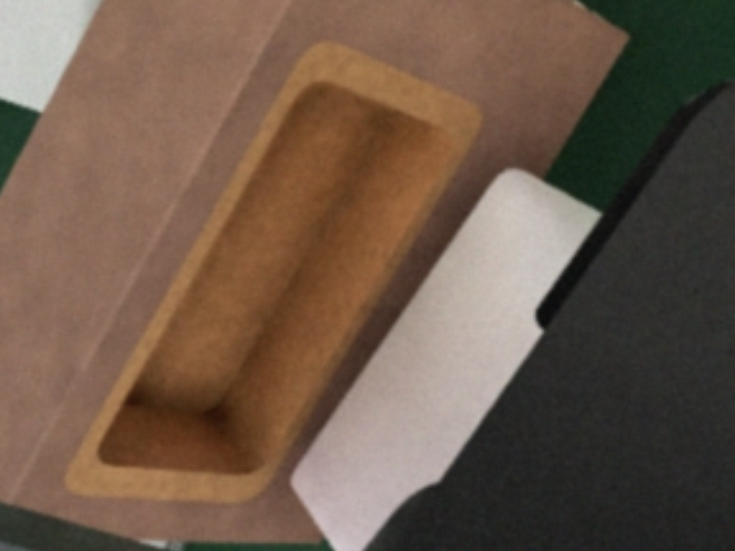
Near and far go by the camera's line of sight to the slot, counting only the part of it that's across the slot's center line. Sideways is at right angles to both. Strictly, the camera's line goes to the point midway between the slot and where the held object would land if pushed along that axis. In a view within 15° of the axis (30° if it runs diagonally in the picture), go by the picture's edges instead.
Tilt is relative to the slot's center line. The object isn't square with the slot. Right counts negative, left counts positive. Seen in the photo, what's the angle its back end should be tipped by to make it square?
-3°

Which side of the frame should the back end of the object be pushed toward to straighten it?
Right

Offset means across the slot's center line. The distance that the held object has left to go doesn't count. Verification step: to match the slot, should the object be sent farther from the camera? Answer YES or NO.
NO

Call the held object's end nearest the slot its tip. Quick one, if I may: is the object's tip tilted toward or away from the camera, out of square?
Away

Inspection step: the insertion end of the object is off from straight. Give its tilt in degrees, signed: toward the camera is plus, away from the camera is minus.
-5°

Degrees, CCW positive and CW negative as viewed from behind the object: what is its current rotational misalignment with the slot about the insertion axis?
-4°

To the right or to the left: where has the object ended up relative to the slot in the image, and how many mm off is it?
To the right, 11.1 mm
